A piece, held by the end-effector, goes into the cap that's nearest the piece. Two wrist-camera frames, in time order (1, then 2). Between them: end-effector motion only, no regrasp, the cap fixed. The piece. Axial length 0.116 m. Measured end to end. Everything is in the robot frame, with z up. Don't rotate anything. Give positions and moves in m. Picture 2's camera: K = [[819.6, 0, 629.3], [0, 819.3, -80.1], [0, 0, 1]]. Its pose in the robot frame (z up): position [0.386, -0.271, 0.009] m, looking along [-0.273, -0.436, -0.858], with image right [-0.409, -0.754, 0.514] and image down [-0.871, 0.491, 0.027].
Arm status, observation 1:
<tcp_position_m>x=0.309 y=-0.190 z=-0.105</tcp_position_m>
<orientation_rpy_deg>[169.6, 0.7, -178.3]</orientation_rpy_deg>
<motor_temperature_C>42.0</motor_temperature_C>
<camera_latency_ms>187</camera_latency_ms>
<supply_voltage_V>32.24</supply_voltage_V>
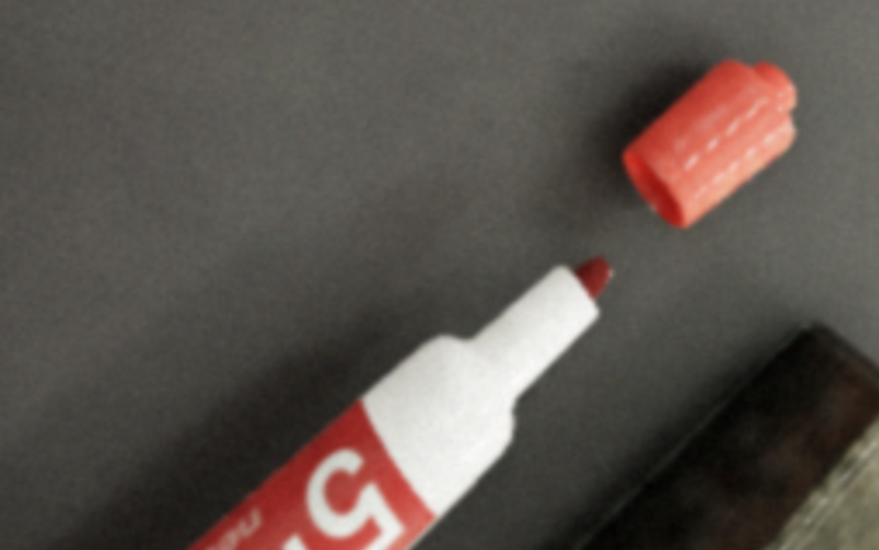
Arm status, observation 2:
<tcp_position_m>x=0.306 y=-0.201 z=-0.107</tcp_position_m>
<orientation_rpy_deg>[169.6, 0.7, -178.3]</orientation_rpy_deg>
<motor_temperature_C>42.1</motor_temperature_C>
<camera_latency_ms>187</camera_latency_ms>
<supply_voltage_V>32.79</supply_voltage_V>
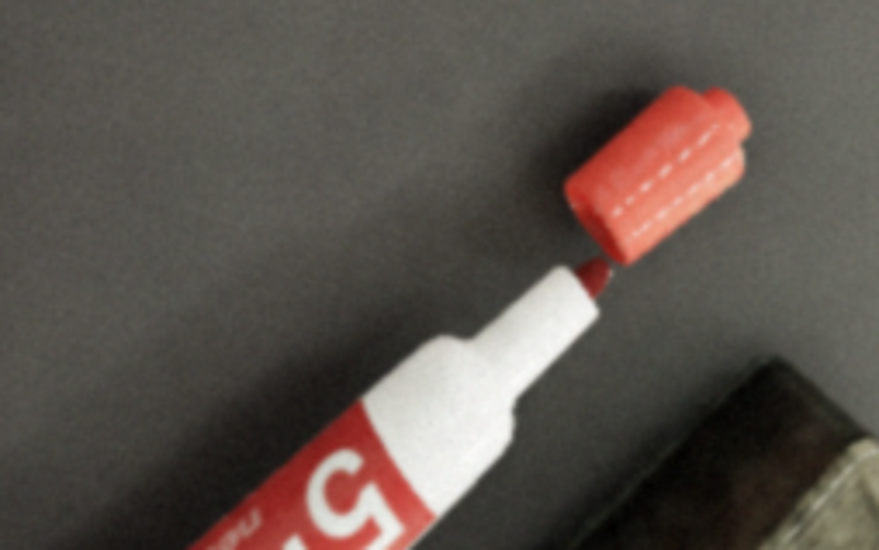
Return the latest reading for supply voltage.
32.79 V
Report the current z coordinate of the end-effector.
-0.107 m
